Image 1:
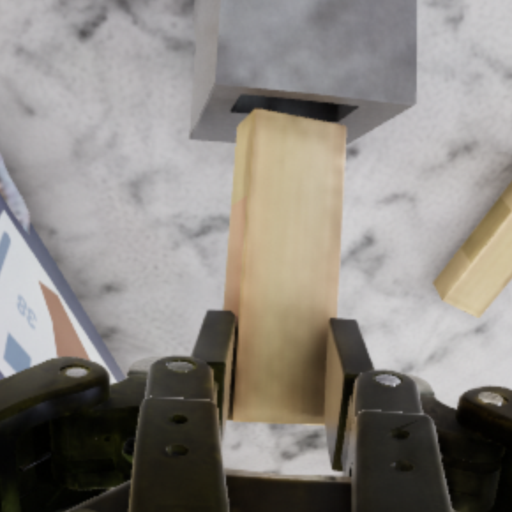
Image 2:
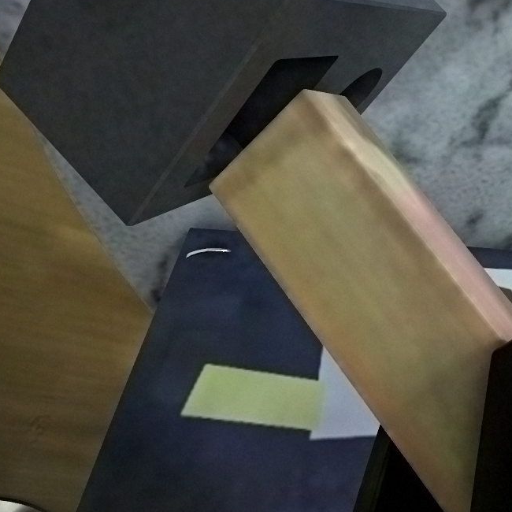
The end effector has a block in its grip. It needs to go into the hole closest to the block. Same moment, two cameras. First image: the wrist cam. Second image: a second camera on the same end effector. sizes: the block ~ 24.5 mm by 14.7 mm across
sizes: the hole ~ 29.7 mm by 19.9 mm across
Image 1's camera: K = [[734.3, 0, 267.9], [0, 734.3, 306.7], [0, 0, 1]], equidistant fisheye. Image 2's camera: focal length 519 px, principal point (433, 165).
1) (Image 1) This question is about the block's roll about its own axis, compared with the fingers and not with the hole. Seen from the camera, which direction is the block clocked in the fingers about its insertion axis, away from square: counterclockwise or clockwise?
clockwise

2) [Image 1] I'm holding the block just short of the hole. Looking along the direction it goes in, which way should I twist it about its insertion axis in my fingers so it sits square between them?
Counterclockwise

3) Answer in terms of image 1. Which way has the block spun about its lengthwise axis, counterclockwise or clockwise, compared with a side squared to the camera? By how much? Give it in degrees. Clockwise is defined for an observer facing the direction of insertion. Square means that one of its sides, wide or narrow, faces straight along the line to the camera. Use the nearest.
Clockwise, 20.1°

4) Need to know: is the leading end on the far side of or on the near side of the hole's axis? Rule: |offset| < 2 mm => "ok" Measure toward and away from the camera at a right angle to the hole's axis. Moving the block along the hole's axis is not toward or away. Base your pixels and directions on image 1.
ok

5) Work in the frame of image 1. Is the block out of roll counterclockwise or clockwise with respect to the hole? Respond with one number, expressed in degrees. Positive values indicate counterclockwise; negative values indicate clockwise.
-8.2

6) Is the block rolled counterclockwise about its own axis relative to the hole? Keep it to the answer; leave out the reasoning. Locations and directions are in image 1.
No

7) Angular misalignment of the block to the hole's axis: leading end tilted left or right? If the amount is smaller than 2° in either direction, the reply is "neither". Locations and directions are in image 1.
neither

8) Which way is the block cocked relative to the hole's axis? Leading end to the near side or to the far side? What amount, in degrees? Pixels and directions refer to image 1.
Far side, 7.3°

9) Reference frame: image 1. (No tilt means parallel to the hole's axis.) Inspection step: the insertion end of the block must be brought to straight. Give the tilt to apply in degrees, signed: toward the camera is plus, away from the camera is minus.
7.3°
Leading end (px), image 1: (291, 124)
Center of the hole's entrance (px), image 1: (292, 108)
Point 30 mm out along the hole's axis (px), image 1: (287, 225)
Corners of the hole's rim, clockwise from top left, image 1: (240, 93), (360, 106), (337, 122), (229, 112)
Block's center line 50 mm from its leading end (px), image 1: (278, 321)
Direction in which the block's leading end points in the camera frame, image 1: [0.07, -0.99, 0.10]
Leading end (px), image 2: (278, 138)
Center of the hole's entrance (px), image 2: (264, 119)
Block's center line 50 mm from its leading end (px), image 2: (459, 375)
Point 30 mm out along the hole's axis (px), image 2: (381, 243)
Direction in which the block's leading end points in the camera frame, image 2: [-0.62, -0.77, 0.15]
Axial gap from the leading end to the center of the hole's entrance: 4.4 mm
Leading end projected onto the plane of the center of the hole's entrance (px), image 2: (261, 120)
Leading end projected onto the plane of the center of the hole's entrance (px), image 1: (292, 108)
